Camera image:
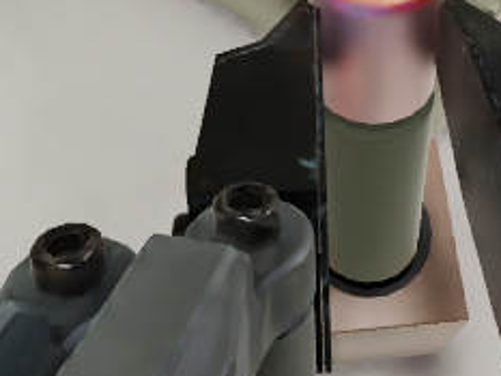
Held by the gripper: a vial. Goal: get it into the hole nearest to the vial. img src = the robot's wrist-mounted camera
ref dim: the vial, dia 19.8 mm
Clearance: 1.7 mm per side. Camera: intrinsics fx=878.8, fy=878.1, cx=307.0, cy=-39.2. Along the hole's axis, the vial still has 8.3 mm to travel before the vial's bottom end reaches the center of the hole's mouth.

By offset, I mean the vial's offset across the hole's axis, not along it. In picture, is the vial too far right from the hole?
No
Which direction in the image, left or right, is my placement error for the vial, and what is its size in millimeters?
Left, 1 mm
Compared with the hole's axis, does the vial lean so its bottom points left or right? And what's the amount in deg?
right, 1.3°
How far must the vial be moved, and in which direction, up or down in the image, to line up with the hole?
4 mm up
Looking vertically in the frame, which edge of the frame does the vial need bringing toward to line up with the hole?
The top edge
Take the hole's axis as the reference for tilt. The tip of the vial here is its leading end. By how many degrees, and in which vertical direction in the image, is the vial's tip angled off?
15.3° down
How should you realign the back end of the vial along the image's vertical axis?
Tilt it down
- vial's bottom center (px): [366, 238]
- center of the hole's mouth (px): [367, 230]
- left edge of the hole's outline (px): [310, 230]
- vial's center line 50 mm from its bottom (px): [372, 75]
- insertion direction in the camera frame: [0.00, 0.52, 0.85]
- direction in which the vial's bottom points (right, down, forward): [0.03, 0.73, 0.69]
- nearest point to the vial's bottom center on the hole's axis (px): [369, 219]
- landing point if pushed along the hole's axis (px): [364, 248]
